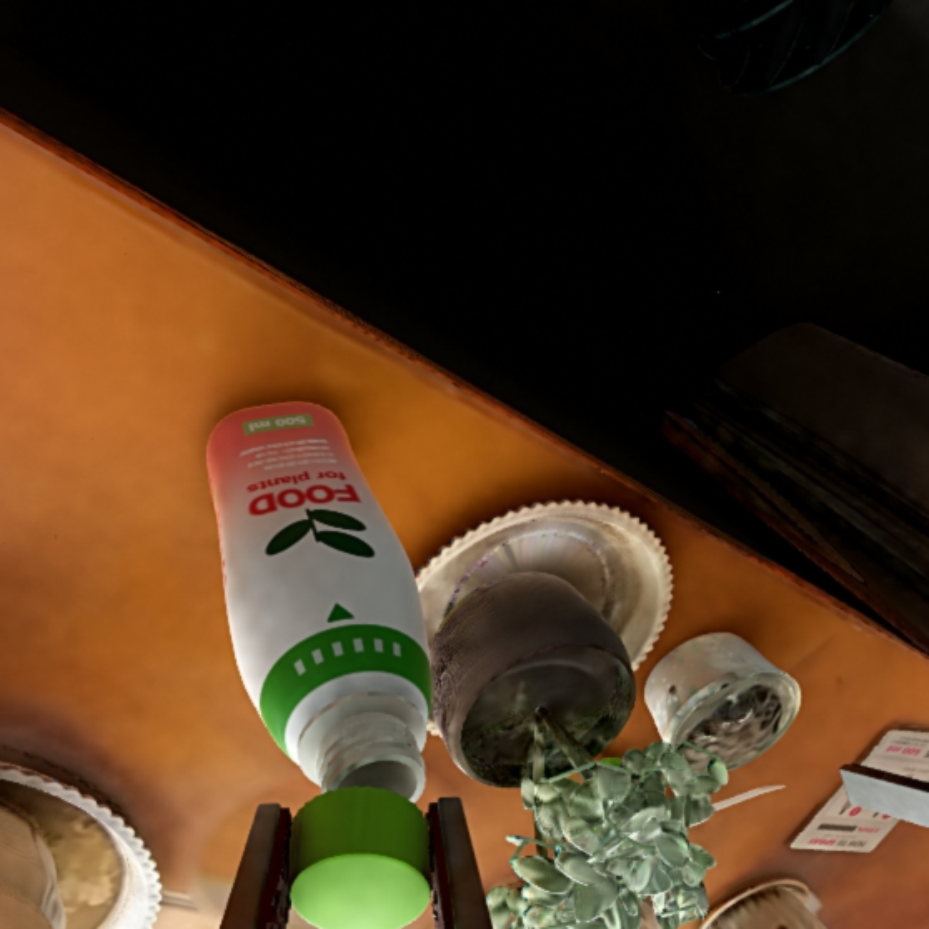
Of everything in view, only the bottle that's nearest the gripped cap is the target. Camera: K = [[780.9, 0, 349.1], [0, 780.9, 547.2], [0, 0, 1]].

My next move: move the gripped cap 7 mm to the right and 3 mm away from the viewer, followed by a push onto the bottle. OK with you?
No. Swing the gripped cap's back end 12 degrees to the right, pivoting on its leading end. Then make that move, and slide it straight on.
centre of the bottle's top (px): [376, 790]
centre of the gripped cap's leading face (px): [359, 831]
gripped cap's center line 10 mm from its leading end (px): [359, 871]
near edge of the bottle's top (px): [367, 756]
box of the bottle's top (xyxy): [327, 753, 425, 824]
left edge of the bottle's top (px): [327, 805]
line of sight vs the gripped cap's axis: 54 degrees
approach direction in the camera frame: [-0.21, -0.53, 0.82]
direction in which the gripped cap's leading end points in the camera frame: [0.00, -0.55, 0.83]
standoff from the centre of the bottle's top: 12 mm
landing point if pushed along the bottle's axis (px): [348, 790]
